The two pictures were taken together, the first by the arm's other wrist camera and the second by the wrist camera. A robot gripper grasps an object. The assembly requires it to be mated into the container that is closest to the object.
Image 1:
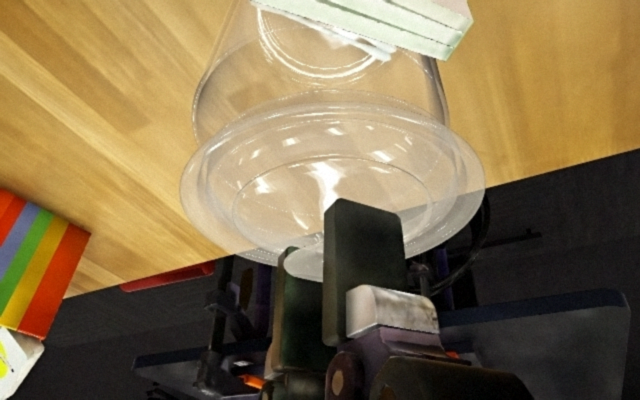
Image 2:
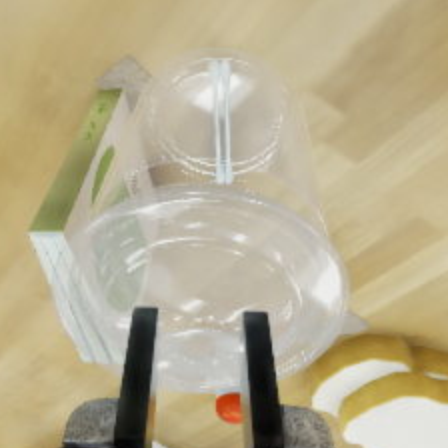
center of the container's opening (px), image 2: (206, 251)
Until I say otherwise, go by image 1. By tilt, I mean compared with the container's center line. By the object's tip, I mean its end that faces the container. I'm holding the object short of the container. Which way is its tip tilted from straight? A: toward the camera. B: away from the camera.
A
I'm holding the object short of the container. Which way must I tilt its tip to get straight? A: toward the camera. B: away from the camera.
B
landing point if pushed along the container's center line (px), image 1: (332, 146)
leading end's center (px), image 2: (201, 281)
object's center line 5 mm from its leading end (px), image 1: (331, 194)
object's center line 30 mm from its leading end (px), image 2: (199, 362)
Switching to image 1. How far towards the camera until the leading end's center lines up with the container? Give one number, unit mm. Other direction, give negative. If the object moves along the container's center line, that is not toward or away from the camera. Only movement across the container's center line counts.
1.5
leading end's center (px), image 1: (330, 182)
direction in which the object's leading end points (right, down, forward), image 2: [0.02, -0.54, 0.84]
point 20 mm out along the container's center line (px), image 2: (202, 297)
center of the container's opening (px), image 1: (319, 142)
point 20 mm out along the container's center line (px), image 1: (316, 185)
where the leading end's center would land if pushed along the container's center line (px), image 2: (205, 243)
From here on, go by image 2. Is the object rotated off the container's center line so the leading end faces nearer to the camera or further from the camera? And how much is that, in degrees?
further, 5.7°
